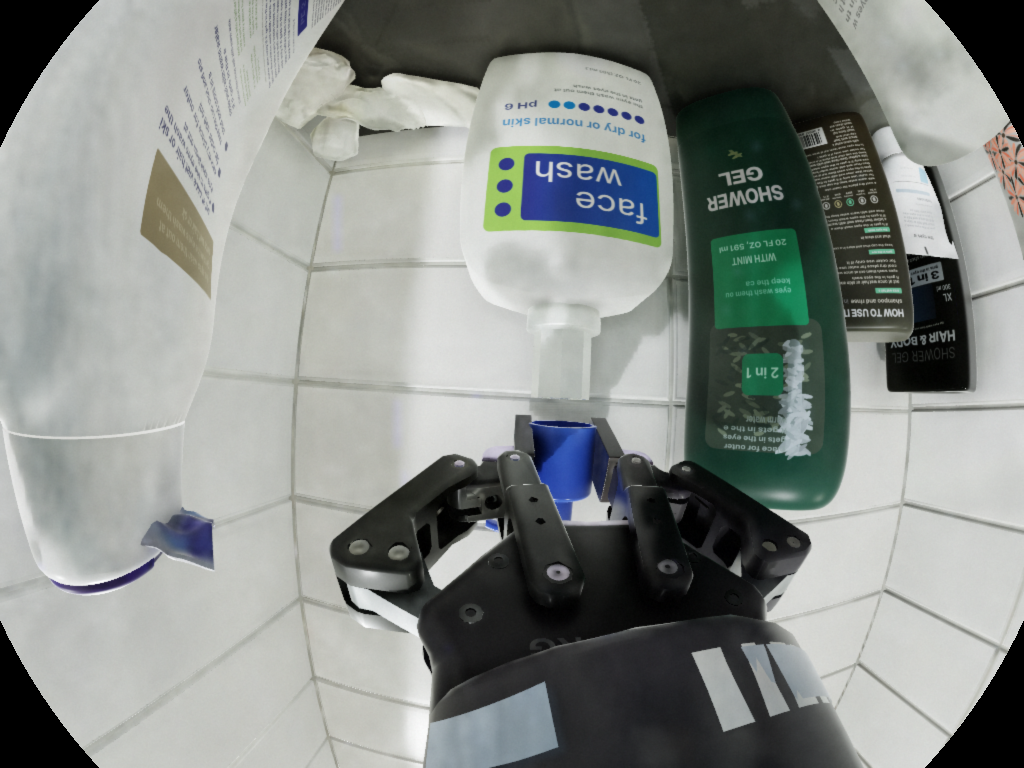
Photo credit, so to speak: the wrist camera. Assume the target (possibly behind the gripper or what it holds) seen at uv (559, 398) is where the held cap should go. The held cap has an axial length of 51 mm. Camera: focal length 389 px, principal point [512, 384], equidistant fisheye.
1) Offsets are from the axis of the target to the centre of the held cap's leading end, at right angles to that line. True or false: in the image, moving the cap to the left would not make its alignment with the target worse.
True
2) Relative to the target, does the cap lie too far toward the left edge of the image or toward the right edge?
It lies too far toward the right edge.
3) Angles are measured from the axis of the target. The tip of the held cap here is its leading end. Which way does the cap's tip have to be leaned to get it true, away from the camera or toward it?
Away
